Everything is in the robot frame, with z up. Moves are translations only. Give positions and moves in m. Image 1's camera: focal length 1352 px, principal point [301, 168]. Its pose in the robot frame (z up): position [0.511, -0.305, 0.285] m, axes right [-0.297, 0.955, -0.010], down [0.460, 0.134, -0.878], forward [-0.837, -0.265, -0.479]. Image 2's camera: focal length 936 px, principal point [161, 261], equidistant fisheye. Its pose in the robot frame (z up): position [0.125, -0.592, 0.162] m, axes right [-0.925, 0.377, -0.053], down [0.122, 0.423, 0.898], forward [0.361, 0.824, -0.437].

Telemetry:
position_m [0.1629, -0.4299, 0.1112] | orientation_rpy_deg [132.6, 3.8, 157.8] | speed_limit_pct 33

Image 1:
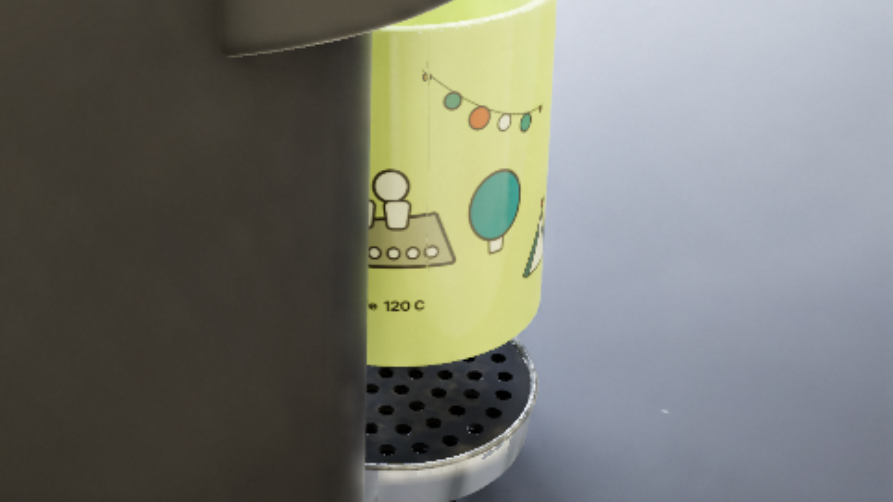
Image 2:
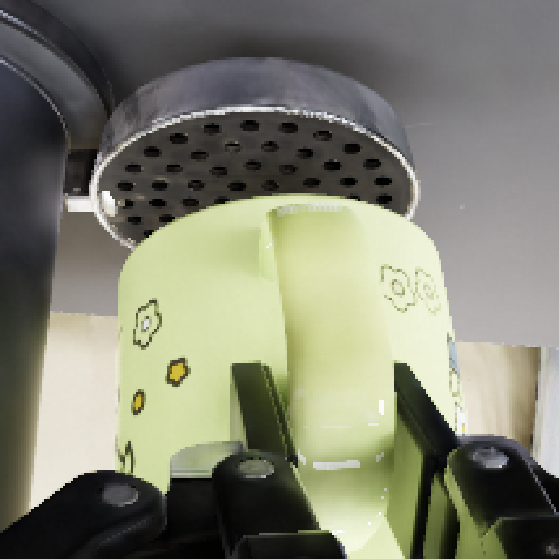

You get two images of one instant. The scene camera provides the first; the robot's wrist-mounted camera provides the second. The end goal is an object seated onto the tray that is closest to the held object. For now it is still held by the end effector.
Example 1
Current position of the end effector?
[0.1629, -0.4299, 0.1112]
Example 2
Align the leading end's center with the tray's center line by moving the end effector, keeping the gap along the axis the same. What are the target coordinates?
[0.1731, -0.4322, 0.1112]
